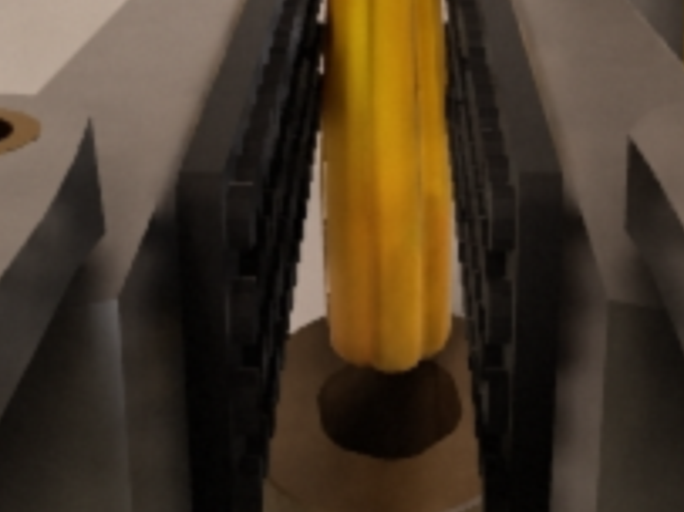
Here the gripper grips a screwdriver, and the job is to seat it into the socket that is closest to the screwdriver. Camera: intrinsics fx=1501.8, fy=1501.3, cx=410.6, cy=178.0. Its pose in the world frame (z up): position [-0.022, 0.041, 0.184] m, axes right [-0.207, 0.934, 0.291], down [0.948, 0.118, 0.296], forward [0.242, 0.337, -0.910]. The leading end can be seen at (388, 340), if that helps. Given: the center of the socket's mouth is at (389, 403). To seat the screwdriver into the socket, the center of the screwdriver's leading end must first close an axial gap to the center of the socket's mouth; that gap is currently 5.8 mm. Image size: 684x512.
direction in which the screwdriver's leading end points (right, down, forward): [0.00, 0.79, 0.62]
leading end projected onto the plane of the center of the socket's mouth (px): (389, 379)
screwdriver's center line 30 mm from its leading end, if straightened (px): (382, 103)

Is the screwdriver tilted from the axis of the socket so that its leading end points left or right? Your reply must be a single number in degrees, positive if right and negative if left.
0

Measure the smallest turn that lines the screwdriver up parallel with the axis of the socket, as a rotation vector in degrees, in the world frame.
[0, 1, 1]

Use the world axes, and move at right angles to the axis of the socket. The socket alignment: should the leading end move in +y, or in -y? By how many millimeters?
-y, 1 mm

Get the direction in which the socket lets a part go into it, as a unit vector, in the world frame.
[0.89, 0.31, -0.33]

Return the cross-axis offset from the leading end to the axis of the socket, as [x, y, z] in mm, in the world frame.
[1.4, -0.6, 3.2]

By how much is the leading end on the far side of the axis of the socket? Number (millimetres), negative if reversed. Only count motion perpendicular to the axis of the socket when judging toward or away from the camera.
4

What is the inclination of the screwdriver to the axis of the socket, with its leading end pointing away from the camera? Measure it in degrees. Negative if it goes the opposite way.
-1
